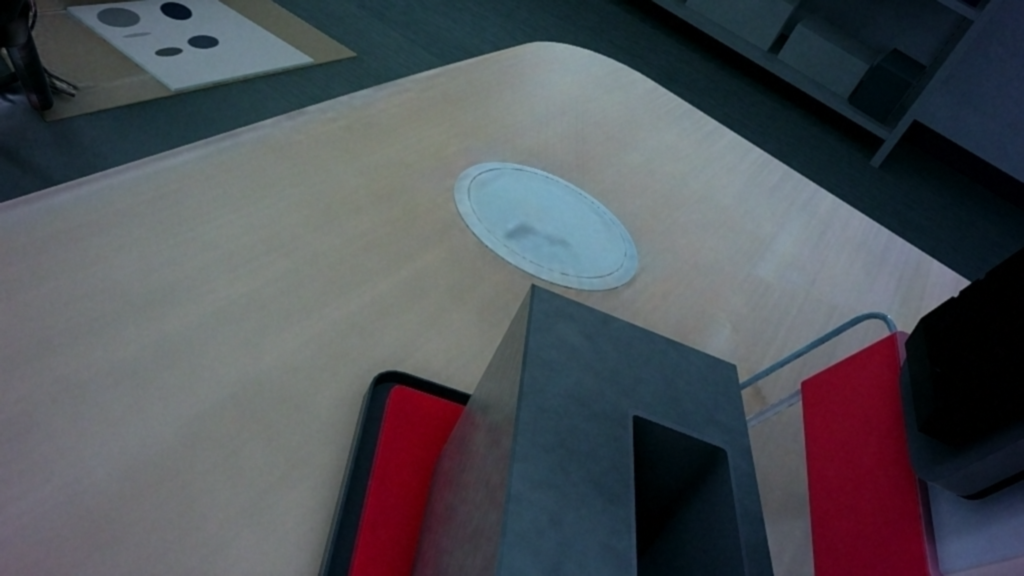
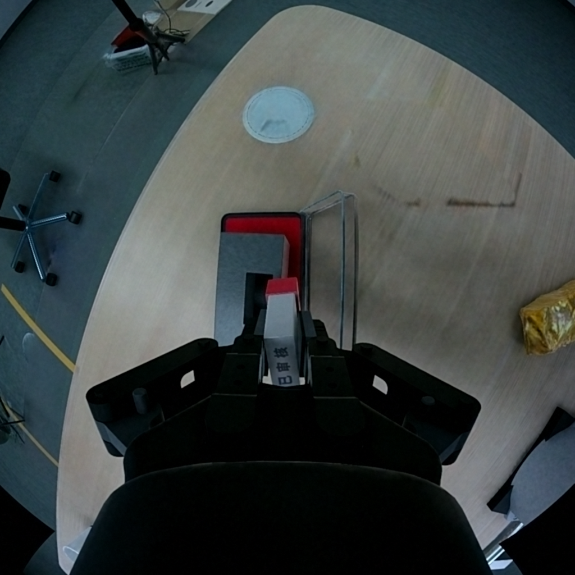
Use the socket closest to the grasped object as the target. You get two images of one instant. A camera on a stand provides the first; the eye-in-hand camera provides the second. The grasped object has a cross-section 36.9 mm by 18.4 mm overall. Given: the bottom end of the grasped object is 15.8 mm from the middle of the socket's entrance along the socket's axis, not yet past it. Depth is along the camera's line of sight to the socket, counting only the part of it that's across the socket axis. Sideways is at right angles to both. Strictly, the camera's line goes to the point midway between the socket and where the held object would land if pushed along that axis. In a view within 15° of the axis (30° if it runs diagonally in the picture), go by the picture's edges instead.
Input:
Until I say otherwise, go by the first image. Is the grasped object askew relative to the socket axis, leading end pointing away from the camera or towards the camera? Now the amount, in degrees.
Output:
Away, 16°
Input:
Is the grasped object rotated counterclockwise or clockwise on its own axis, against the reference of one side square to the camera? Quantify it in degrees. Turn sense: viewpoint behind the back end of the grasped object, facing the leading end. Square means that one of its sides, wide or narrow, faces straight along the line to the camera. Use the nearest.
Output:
Clockwise, 26°
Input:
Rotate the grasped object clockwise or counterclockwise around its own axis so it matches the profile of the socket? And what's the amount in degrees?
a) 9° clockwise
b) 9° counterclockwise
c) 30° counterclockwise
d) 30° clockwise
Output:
a
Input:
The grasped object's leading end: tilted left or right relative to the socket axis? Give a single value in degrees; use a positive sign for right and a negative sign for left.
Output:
-17
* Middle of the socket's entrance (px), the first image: (687, 511)
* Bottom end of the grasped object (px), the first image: (853, 497)
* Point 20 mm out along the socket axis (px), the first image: (750, 434)
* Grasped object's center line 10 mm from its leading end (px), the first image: (899, 481)
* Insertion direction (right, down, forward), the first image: [-0.39, 0.74, 0.56]
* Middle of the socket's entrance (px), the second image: (257, 299)
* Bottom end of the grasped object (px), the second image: (285, 304)
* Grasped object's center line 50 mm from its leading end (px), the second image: (283, 349)
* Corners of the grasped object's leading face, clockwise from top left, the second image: (267, 279), (296, 276), (302, 326), (275, 329)
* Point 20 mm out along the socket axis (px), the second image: (252, 301)
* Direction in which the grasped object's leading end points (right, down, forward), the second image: [0.01, -0.40, 0.91]
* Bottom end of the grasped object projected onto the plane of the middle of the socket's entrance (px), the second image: (287, 302)
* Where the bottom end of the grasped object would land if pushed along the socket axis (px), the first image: (798, 553)
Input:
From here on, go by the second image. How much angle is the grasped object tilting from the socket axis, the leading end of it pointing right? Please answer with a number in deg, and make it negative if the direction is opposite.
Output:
-3
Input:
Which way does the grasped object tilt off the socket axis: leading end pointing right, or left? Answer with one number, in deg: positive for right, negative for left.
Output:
-3
